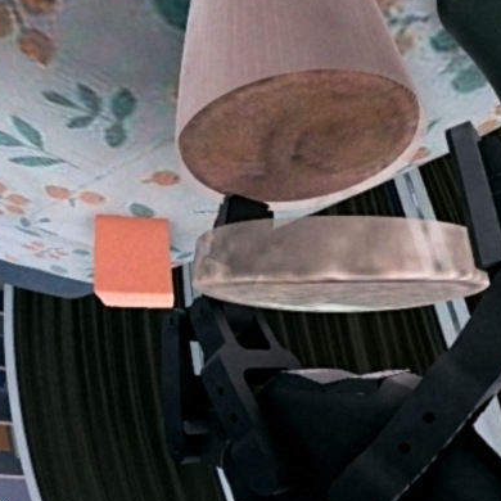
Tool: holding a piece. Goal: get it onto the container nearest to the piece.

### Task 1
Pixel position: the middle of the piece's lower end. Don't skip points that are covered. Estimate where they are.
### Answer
[340, 260]
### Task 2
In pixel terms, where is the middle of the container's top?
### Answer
[303, 152]
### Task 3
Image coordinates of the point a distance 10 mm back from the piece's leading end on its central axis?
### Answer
[341, 294]
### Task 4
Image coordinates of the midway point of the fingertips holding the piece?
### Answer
[340, 161]
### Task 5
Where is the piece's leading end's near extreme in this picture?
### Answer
[333, 215]
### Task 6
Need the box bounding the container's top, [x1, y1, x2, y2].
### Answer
[180, 67, 419, 202]
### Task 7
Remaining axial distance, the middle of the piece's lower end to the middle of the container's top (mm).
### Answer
33.4 mm
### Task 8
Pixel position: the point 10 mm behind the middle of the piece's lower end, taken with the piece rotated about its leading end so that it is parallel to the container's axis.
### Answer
[349, 293]
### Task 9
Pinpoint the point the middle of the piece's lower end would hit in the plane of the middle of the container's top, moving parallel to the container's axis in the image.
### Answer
[317, 161]
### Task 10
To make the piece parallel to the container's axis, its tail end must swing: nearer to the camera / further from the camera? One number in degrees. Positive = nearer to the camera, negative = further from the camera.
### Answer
1
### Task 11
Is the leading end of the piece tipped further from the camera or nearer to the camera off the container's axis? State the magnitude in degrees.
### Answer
1° nearer
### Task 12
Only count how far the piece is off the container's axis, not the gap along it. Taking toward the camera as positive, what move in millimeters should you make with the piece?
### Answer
7.8 mm
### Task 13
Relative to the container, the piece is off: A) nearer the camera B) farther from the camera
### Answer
B
